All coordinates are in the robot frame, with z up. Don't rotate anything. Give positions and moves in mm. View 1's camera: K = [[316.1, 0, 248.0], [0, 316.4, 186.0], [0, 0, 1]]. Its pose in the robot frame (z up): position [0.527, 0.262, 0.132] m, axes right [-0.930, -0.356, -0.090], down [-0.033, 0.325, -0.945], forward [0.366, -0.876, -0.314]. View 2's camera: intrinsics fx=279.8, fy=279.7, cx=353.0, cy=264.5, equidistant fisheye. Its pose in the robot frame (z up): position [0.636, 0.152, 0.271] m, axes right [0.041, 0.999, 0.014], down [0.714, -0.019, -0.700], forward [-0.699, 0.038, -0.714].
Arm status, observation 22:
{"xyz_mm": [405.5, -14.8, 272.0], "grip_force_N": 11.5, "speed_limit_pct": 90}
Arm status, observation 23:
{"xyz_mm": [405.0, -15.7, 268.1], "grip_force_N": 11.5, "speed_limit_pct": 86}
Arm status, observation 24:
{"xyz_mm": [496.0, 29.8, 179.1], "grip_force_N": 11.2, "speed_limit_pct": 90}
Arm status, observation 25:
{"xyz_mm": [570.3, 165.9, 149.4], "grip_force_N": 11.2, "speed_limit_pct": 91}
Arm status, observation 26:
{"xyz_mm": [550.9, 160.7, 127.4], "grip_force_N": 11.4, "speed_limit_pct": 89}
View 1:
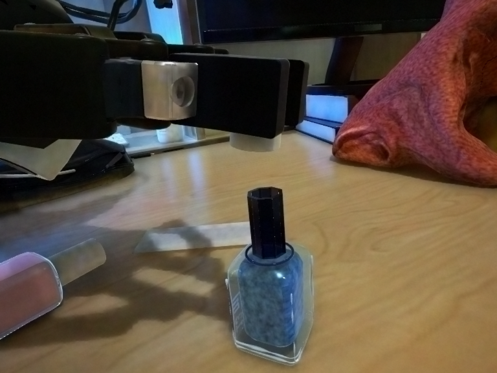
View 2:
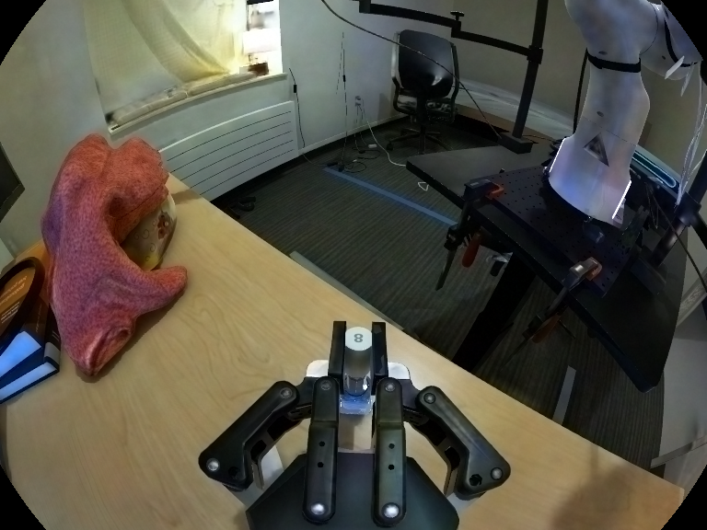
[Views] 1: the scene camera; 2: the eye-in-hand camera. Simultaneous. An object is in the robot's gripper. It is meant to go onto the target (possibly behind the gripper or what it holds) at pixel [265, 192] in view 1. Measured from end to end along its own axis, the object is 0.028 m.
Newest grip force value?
11.4 N

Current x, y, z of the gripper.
[550.9, 160.7, 127.4]

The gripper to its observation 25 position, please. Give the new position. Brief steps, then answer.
Now at [550.9, 160.7, 127.4]
Move by [19.4, 5.2, 22.0]
x: 550.9 + 19.4 = 570.3
y: 160.7 + 5.2 = 165.9
z: 127.4 + 22.0 = 149.4
Final answer: [570.3, 165.9, 149.4]
